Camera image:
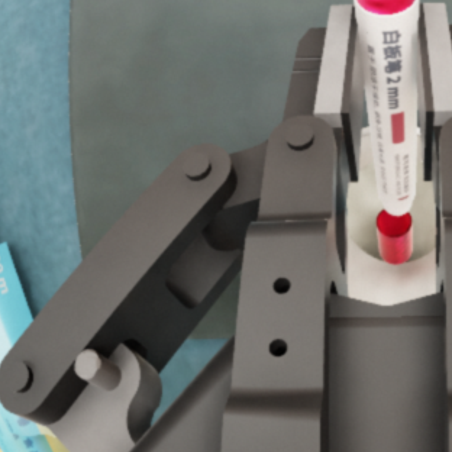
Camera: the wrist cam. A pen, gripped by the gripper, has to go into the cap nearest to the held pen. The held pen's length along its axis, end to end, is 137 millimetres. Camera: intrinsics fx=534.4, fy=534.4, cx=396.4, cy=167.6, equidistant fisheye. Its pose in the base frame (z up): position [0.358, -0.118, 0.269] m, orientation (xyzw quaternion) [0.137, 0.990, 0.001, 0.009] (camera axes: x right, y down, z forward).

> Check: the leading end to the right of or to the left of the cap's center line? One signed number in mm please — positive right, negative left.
1.9

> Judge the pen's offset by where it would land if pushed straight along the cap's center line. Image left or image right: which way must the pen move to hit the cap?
Image left

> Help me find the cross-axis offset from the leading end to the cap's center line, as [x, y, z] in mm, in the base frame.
[2.1, 0.9, 0.9]

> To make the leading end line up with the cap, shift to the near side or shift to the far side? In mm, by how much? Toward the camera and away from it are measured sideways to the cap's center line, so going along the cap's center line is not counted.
near side, 1.6 mm

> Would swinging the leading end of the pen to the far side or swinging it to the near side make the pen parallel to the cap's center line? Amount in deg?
near side, 7 degrees

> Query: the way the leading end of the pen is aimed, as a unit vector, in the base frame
[0.12, 0.42, -0.90]

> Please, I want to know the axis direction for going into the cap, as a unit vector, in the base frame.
[0.14, 0.52, -0.84]

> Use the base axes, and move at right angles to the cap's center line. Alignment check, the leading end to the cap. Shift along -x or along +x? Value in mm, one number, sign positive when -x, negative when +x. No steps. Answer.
-2.1
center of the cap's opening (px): [394, 221]
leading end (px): [398, 213]
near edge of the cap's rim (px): [394, 235]
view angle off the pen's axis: 21 degrees
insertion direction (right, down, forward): [0.02, 0.54, 0.84]
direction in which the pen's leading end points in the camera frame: [0.02, 0.43, 0.90]
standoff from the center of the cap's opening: 4.1 mm
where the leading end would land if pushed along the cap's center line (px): [398, 217]
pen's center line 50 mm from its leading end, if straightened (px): [395, 146]
